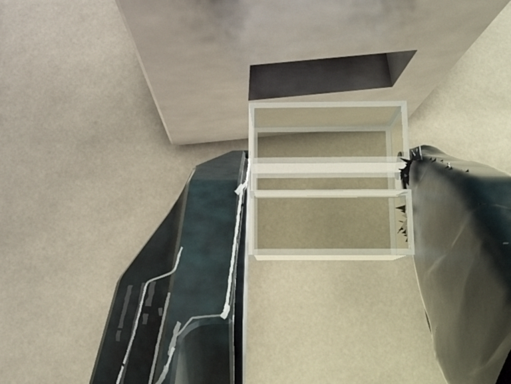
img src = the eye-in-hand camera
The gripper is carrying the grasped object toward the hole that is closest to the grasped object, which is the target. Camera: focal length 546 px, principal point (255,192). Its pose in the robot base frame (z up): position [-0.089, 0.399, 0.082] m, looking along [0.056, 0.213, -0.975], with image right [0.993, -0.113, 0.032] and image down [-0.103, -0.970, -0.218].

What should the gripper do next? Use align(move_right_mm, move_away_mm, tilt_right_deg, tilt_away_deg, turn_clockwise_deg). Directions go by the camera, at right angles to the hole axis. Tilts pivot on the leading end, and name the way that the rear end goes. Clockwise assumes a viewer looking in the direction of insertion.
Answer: align(1.7, -3.5, 7, 0, 4)
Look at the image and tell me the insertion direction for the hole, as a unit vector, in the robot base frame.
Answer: [0.00, 1.00, 0.00]
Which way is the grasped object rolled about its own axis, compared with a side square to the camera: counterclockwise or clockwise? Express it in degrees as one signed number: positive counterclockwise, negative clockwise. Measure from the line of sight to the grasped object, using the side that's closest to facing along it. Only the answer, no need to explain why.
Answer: -4.9
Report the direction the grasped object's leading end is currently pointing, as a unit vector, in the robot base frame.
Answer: [0.11, 0.99, 0.03]
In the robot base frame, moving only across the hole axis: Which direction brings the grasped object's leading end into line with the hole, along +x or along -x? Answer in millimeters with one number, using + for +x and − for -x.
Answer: 0.9
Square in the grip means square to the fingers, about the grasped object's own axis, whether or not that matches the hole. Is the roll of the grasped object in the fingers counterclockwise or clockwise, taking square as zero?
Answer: Counterclockwise
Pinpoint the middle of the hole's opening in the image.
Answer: (327,77)
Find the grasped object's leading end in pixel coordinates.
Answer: (323,115)
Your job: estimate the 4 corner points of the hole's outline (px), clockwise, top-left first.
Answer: (249,65), (417,49), (392,87), (248,100)
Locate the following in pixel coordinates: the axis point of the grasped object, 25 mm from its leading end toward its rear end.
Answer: (326,242)
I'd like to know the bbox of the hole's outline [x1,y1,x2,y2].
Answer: [248, 49, 417, 100]
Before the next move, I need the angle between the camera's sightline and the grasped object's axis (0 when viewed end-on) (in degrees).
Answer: 71.1 degrees
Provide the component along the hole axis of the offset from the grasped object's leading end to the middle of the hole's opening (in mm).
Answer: 6.3 mm
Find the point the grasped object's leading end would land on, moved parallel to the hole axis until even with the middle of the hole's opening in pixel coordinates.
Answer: (319,85)
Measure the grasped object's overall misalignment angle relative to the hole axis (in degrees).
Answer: 6.8 degrees
